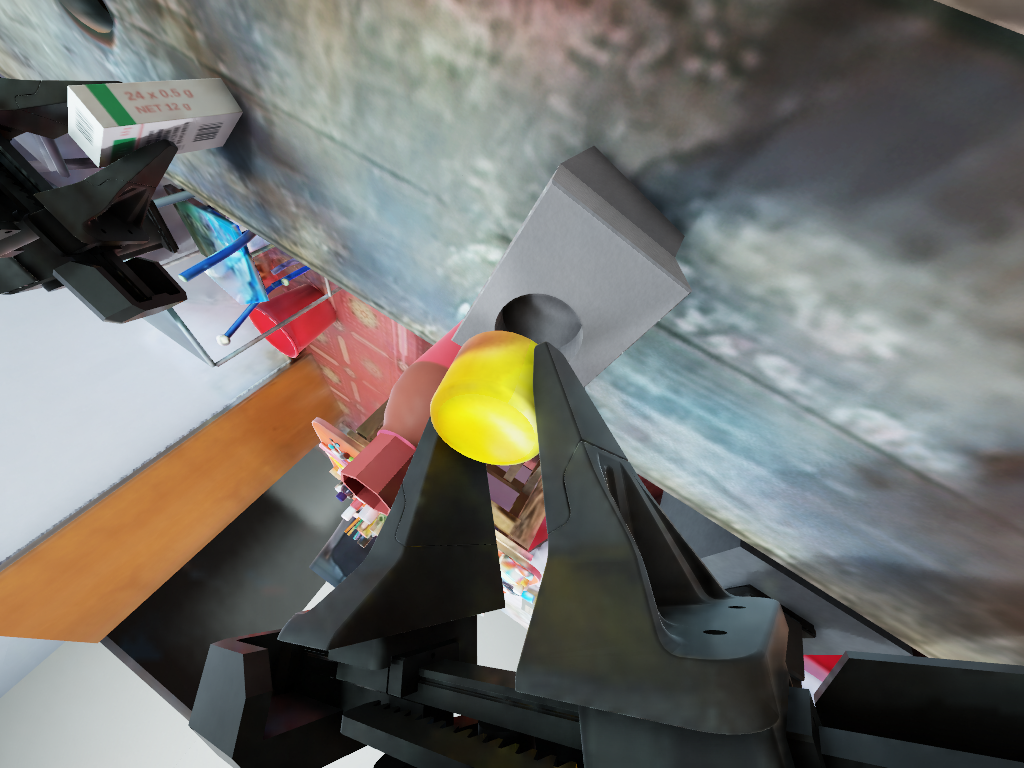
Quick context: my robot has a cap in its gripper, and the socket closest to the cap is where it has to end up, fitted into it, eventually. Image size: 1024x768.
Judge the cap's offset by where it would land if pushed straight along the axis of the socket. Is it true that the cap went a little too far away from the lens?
No
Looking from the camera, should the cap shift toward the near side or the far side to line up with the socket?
Far side
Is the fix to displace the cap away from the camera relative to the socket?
Yes
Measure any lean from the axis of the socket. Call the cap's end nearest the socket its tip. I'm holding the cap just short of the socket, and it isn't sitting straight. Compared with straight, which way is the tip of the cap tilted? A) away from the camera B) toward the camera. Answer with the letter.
B
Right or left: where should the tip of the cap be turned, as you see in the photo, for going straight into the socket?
left
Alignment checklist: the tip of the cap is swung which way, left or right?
right
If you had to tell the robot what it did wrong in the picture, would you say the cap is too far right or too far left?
I'd say it's too far left.
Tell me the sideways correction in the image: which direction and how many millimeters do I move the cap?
Right, 7.0 mm
